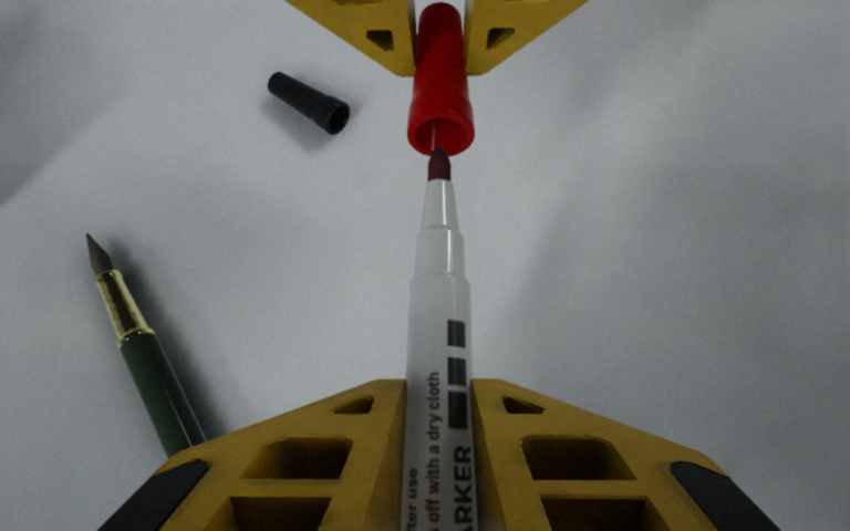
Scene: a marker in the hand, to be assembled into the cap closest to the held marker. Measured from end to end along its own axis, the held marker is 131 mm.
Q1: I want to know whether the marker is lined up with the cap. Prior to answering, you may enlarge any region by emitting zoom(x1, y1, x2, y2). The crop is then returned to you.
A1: zoom(330, 80, 560, 310)
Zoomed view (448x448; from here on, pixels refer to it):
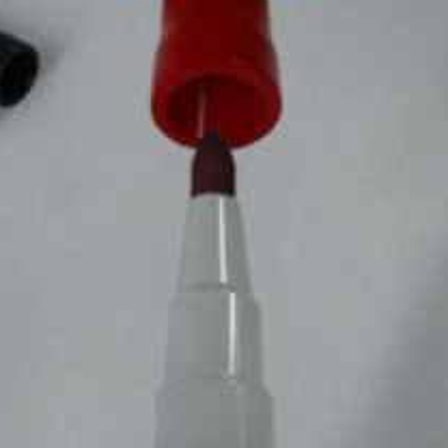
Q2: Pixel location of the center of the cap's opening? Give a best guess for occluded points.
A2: (216, 111)
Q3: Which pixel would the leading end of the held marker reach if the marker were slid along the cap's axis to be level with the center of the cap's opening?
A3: (213, 107)
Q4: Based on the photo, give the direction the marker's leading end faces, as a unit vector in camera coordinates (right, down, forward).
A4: [0.01, -0.93, 0.37]
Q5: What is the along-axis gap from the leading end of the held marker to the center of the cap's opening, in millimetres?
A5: 3
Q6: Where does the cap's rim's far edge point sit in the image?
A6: (216, 143)
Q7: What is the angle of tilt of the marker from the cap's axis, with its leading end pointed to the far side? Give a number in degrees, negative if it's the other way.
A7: -6
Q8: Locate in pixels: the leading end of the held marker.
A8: (213, 133)
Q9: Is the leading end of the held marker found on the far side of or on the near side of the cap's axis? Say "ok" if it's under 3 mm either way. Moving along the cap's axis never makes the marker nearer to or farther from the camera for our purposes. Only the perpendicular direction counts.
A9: ok
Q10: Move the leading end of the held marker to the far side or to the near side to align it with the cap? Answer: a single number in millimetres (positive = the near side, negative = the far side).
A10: -1
